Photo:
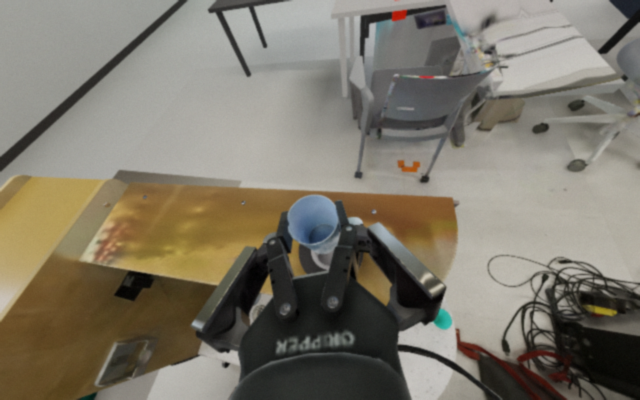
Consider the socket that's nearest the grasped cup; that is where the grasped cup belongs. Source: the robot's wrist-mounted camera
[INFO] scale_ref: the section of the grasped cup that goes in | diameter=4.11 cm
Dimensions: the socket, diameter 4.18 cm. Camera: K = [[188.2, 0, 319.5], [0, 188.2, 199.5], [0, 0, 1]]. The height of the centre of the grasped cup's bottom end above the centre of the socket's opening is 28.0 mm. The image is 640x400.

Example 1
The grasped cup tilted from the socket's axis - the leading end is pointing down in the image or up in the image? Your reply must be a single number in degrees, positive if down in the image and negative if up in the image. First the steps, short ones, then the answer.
Leading end at (323, 238)
50 mm back along its center line: (315, 223)
If it were straight, that would be at (316, 224)
The difference has a component of 0.7 px up in the image
At about 0.97 px/mm, that's 0.7 / 0.97 = 0.7 mm
Its back end leans asin(0.7 / 50) = 1° that way, so its leading end points down in the image
Final answer: +1

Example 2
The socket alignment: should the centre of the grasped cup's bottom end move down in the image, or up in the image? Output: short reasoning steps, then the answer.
Leading end at (323, 238), socket at (330, 249)
Gap along the axis ≈ 28.0 mm
Pushed straight in, it lands at (326, 244)
Its miss has a component of 5.1 px up in the image
Scale that way ≈ 0.75 px/mm
Offset = 5.1 / 0.75 = 6.8 mm
Final answer: down
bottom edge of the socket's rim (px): (330, 265)
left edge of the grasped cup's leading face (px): (308, 239)
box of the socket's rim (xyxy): [314, 233, 345, 265]
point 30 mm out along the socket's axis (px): (327, 243)
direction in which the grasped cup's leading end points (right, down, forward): [0.18, 0.46, 0.87]
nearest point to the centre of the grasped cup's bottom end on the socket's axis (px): (327, 243)
